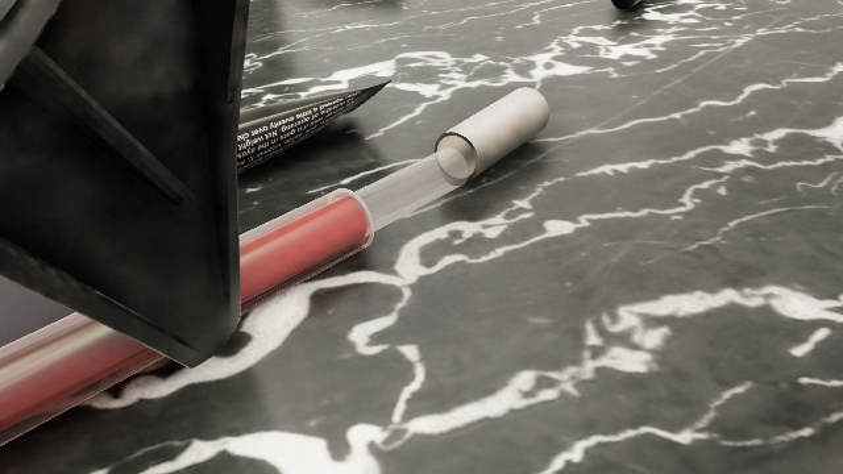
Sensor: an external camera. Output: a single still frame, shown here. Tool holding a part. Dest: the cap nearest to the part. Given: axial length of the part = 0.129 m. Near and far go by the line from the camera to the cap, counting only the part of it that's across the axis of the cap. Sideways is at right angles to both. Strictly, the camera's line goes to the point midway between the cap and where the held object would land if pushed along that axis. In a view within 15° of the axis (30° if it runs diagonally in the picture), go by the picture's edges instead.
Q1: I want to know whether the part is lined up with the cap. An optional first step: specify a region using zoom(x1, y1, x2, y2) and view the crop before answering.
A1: zoom(370, 100, 540, 270)
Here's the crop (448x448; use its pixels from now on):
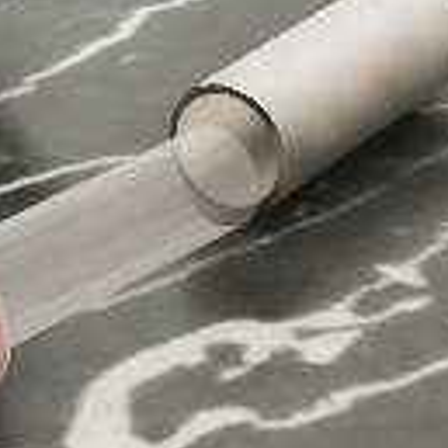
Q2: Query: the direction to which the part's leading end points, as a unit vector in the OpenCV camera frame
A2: [0.67, -0.38, 0.64]
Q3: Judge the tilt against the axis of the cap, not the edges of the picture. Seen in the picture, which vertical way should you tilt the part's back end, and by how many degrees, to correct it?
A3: Down, 5°
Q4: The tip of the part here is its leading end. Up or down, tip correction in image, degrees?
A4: Up 5°
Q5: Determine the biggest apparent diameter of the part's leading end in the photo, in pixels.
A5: 106
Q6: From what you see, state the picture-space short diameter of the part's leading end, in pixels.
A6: 73
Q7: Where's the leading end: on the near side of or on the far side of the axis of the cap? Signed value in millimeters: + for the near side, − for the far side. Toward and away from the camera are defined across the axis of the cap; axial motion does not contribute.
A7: -1.2
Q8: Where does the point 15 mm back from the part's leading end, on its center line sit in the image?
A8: (115, 229)
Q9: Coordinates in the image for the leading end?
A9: (218, 177)
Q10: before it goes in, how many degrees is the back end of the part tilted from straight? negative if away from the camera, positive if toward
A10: -6°
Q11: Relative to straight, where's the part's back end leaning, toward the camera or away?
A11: It's leaning away from the camera.
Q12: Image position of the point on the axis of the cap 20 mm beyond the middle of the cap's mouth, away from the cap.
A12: (110, 226)
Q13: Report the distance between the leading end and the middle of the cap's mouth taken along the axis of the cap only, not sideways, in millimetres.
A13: 1.8
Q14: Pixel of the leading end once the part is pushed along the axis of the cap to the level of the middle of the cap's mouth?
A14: (228, 170)
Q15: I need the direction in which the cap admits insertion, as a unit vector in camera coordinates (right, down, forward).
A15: [0.57, -0.41, 0.71]
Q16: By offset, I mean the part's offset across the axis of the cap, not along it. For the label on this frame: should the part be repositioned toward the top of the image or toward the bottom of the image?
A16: Top
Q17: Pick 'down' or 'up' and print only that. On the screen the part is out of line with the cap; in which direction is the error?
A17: down
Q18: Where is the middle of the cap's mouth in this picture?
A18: (226, 150)
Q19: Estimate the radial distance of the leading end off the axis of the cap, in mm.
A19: 2.1
